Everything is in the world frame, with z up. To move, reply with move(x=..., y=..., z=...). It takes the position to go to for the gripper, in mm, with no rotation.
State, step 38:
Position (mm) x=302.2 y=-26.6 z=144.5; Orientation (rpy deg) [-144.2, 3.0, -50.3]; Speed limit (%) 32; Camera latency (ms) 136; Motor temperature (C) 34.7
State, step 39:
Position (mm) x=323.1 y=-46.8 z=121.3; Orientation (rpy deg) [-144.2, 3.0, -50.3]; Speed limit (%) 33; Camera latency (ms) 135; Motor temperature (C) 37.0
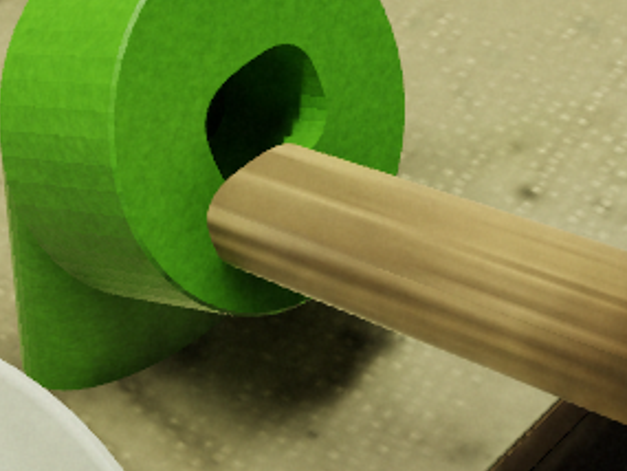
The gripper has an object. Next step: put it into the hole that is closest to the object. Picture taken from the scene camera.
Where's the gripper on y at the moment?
-46.8 mm

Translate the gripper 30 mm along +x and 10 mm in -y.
move(x=353.1, y=-56.8, z=121.3)
